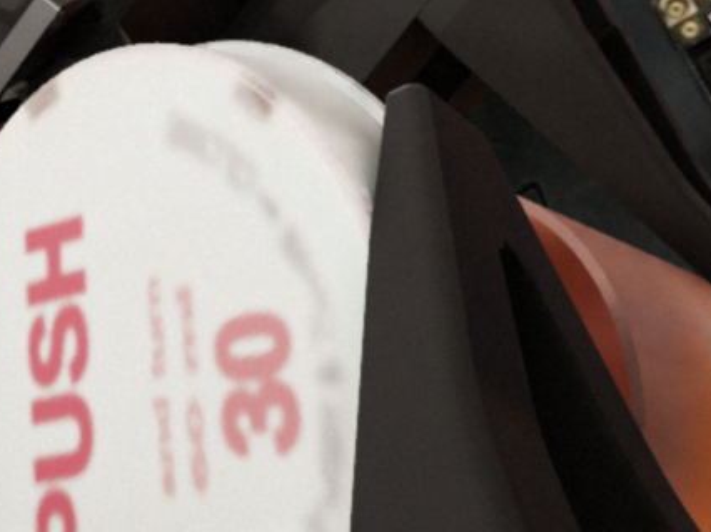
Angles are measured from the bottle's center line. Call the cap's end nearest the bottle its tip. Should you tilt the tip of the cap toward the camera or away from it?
toward
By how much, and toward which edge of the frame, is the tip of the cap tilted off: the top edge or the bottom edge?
15° toward the top edge
